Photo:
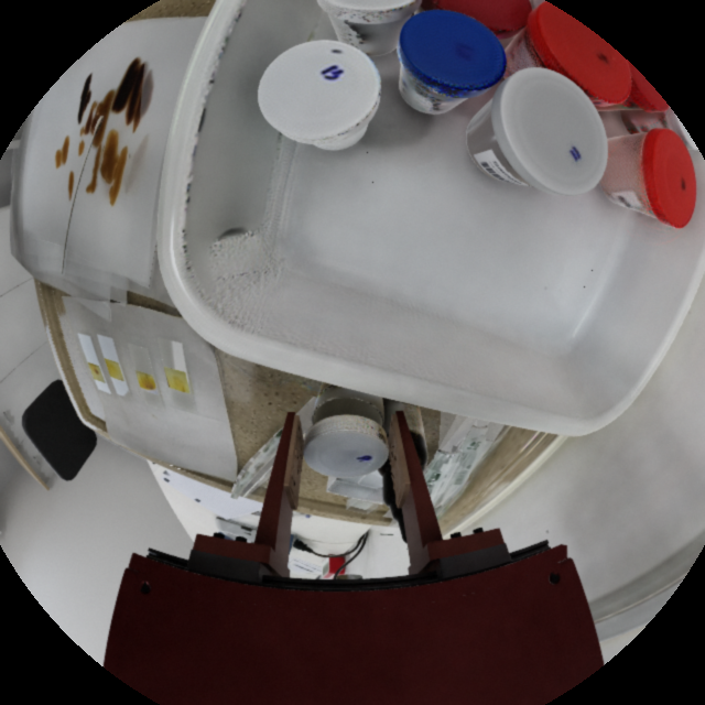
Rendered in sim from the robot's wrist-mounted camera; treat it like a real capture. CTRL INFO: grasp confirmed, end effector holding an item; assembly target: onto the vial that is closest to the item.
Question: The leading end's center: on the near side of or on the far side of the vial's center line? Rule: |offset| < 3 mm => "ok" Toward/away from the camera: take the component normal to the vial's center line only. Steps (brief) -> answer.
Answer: Leading end at (345, 442), vial at (347, 424)
Gap along the axis ≈ 9.7 mm
Pushed straight on, it lands at (347, 428)
Its miss has a component of 4.7 px to the far side
Scale that way ≈ 1.25 px/mm
Offset = 4.7 / 1.25 = 3.8 mm
Answer: Far side

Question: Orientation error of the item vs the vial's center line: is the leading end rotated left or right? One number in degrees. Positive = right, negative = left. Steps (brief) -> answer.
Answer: Leading end at (345, 442)
10 mm back along its center line: (346, 458)
If it were straight, that would be at (344, 457)
The difference has a component of 1.9 px right
At about 2.04 px/mm, that's 1.9 / 2.04 = 0.9 mm
Its rear end leans asin(0.9 / 10) = 5° that way, so its leading end points left
Answer: -5

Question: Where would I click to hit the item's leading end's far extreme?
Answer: (343, 464)

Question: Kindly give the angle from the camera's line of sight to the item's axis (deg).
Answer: 52°

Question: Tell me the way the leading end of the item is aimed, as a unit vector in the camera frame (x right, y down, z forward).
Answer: [-0.04, -0.56, 0.83]

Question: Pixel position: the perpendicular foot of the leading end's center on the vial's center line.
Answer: (346, 437)
